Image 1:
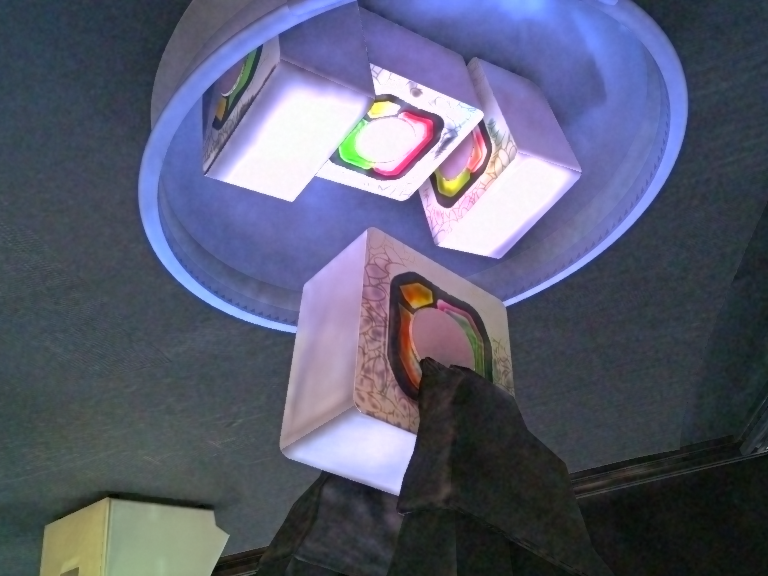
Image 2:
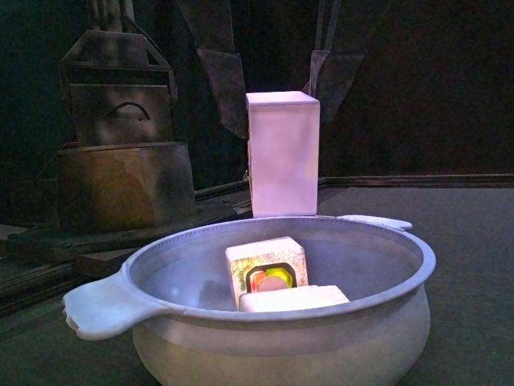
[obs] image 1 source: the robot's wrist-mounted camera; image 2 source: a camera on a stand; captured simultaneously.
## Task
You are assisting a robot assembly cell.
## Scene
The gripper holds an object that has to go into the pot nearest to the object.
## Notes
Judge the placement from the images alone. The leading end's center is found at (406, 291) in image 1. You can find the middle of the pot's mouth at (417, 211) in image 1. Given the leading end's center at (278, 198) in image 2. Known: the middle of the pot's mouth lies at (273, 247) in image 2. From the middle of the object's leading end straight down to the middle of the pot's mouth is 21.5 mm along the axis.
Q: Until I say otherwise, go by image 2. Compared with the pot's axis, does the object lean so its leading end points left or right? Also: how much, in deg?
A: left, 3°
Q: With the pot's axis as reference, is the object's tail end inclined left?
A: no
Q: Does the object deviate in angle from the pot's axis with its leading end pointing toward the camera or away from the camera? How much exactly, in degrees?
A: away, 13°
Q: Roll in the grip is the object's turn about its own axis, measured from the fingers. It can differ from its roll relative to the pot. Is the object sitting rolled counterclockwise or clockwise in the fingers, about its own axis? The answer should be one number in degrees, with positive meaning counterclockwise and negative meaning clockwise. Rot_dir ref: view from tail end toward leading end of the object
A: -1
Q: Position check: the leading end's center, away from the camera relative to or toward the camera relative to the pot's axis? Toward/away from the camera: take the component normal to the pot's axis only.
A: toward
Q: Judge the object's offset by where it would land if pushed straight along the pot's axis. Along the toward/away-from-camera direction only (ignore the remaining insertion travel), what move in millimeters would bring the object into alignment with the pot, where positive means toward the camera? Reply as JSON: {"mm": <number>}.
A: {"mm": -5.5}
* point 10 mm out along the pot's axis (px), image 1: (425, 246)
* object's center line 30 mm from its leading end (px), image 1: (403, 420)
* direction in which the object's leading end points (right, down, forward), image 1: [0.04, -0.78, 0.63]
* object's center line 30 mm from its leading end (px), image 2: (278, 121)
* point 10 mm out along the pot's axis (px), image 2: (271, 224)
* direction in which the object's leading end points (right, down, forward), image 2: [0.03, 0.93, 0.36]
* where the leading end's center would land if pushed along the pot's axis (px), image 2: (282, 251)
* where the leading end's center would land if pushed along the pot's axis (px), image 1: (389, 211)
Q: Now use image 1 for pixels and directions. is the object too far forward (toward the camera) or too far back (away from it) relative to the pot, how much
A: too far forward, 2.2 mm
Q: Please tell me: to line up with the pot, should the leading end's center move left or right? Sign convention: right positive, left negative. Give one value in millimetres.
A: +6.3
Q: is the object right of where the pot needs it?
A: no
